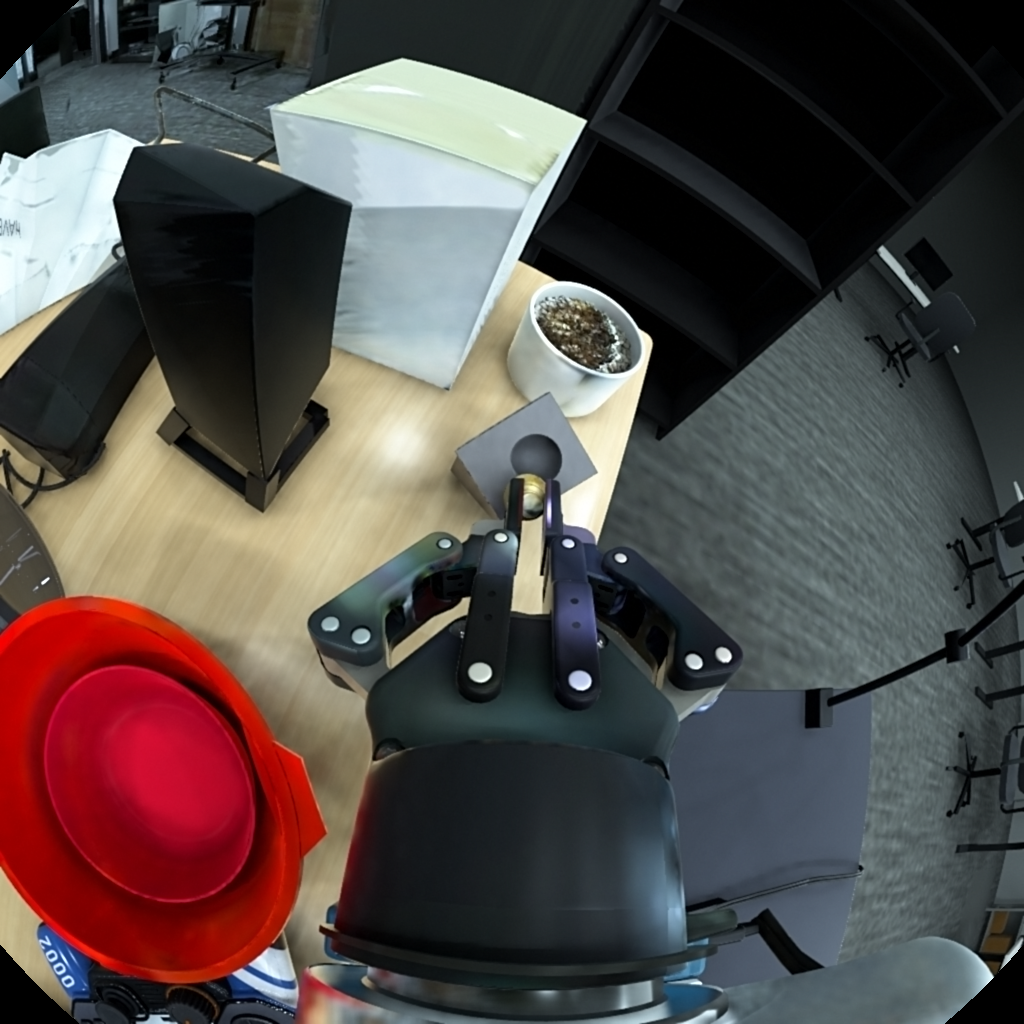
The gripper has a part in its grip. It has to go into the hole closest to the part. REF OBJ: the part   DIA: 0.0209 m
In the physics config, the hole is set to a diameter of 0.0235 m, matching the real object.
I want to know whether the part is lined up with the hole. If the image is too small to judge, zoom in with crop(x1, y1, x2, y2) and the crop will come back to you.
crop(380, 420, 580, 620)
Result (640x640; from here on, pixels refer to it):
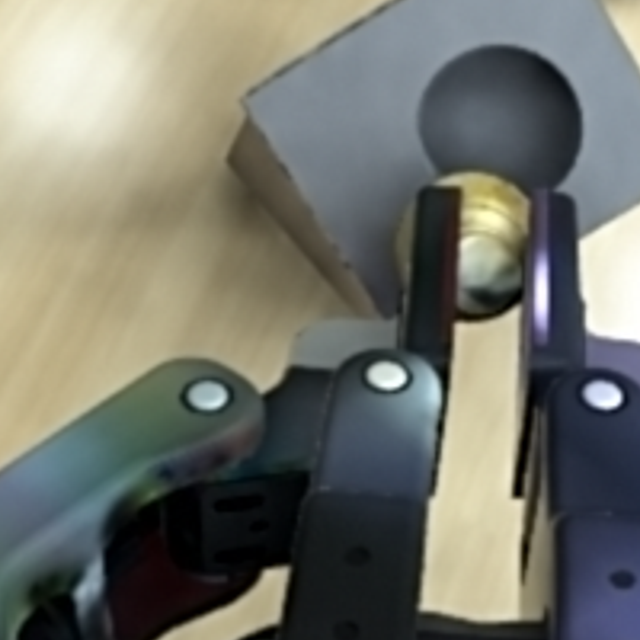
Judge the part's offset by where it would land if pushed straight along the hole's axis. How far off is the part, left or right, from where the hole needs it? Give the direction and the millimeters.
4 mm left
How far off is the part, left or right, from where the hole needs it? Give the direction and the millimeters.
4 mm left
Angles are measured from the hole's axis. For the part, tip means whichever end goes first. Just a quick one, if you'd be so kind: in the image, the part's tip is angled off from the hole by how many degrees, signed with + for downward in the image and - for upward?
+5°
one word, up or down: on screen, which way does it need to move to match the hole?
up
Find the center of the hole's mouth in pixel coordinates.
(499, 128)
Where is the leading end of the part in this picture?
(470, 247)
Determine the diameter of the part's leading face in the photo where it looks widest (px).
149
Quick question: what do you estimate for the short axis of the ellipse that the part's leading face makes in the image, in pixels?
147
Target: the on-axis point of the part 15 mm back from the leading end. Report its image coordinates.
(475, 260)
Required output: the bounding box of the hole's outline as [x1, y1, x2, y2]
[416, 45, 582, 210]
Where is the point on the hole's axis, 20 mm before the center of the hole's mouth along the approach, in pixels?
(505, 148)
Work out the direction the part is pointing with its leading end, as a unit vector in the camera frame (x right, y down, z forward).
[-0.01, -0.14, 0.99]
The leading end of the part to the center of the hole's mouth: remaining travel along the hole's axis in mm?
Hard to tell when looking along the axis: probably 0 to 21 mm. A look from the side would help.
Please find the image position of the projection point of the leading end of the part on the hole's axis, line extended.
(500, 130)
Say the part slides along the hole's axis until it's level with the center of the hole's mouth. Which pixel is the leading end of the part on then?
(469, 244)
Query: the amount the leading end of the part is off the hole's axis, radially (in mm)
17
